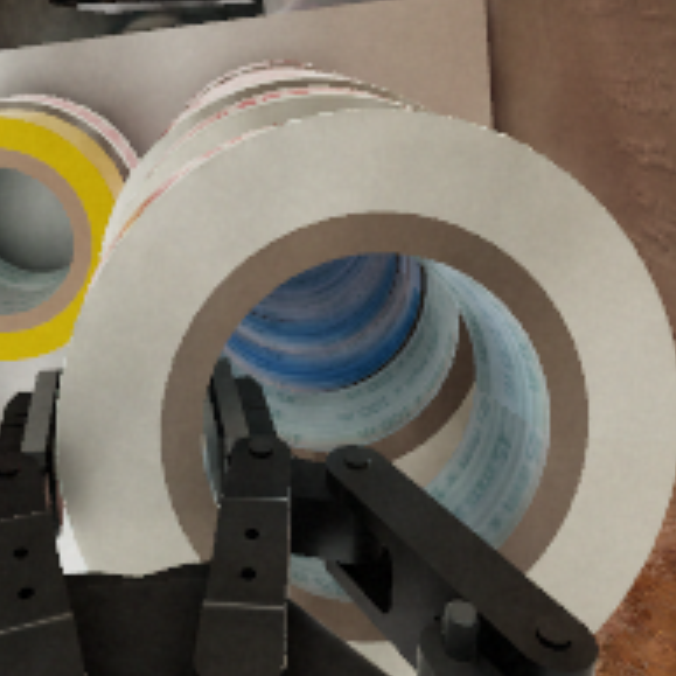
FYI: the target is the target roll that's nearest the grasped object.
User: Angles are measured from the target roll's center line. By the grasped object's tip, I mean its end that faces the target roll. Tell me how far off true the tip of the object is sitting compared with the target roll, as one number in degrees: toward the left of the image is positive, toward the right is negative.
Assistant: 9°
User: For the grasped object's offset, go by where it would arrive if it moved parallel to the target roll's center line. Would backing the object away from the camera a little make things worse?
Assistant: Yes
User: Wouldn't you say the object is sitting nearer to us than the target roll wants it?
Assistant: No
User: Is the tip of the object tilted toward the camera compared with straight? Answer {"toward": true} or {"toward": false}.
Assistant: {"toward": false}
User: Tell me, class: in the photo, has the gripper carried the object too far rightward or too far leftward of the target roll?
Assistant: It has carried it too far leftward.
